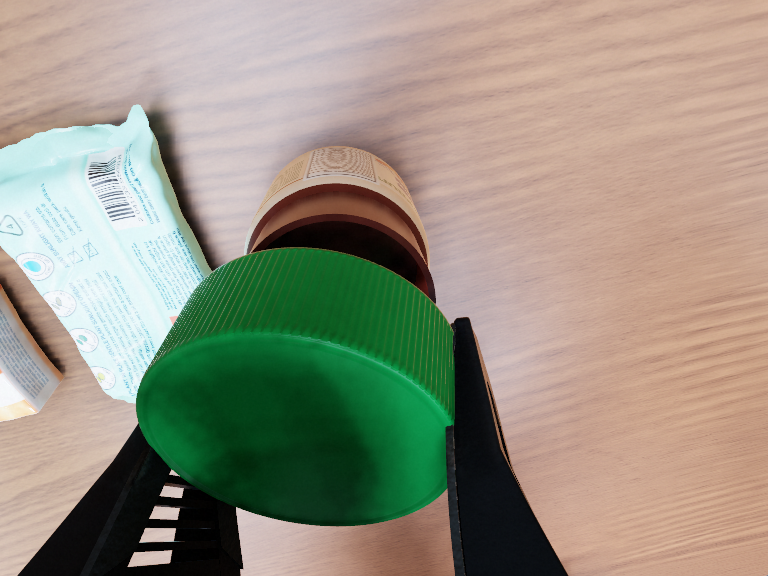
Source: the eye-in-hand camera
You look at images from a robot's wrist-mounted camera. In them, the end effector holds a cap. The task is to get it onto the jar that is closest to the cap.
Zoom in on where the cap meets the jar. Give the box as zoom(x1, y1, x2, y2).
zoom(70, 70, 530, 530)
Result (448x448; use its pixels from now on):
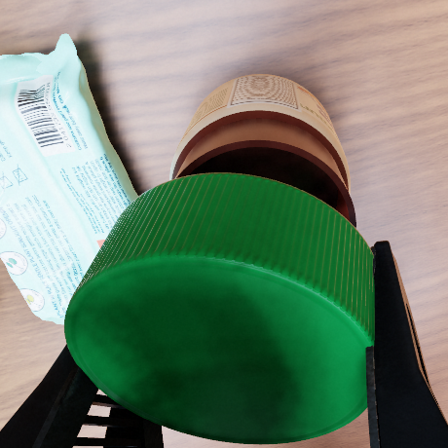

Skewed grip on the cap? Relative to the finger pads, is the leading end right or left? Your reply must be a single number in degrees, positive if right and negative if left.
-1

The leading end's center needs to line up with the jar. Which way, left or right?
right

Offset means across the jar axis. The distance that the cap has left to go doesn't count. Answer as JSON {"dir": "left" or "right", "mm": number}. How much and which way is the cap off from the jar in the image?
{"dir": "left", "mm": 3.5}

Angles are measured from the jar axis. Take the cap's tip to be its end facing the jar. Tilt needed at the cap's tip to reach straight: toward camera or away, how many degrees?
Away, 12°

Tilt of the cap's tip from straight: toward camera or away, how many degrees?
Toward, 12°

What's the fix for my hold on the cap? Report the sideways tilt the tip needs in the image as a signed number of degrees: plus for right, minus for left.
-8°

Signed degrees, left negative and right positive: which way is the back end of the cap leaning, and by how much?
-8°

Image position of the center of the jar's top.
(260, 233)

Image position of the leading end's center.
(244, 284)

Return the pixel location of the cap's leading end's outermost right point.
(377, 303)

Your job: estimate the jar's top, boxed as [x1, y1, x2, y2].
[160, 140, 355, 309]

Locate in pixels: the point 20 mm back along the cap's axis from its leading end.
(226, 352)

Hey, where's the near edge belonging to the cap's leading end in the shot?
(244, 172)

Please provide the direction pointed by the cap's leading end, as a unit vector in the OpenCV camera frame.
[0.09, -0.62, 0.78]

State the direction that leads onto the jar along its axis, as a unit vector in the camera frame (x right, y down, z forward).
[-0.07, -0.46, 0.89]

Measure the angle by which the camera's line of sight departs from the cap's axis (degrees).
49 degrees

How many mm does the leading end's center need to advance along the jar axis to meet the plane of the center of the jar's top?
25.8 mm

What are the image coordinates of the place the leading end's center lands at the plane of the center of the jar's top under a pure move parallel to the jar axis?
(248, 233)

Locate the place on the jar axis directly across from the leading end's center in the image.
(258, 284)
